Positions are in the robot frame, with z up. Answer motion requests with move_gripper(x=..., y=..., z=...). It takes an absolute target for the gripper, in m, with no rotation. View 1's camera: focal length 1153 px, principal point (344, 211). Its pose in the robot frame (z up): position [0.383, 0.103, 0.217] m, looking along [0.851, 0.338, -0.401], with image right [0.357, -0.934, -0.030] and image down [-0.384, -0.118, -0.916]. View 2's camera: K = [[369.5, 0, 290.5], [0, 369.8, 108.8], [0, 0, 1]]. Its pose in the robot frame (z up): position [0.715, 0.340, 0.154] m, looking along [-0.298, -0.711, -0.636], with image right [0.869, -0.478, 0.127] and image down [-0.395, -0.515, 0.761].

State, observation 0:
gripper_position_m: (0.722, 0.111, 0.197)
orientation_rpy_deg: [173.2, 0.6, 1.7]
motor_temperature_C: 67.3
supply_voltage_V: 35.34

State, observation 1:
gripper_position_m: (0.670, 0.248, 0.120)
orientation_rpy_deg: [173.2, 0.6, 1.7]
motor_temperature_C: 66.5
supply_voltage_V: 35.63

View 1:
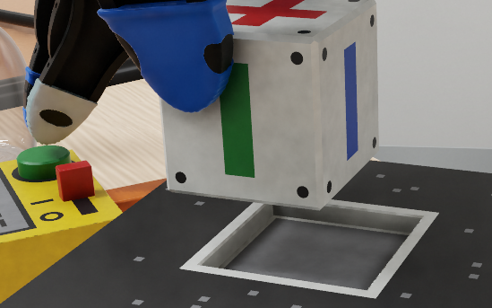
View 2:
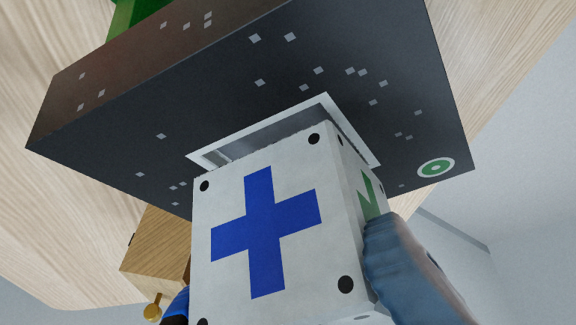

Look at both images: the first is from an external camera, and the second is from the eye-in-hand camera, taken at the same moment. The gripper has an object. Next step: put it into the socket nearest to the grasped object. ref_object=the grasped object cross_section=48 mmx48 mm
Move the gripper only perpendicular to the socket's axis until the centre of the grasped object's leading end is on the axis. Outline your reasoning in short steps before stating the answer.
Now at (0.670, 0.248, 0.120)
Move by (-0.006, -0.014, 0.000)
x: 0.670 - 0.006 = 0.664
y: 0.248 - 0.014 = 0.234
z: 0.120 + 0.000 = 0.120
Final answer: move_gripper(x=0.664, y=0.234, z=0.120)
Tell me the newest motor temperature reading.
66.5 C
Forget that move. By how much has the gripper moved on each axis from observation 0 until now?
(-0.052, 0.137, -0.077)
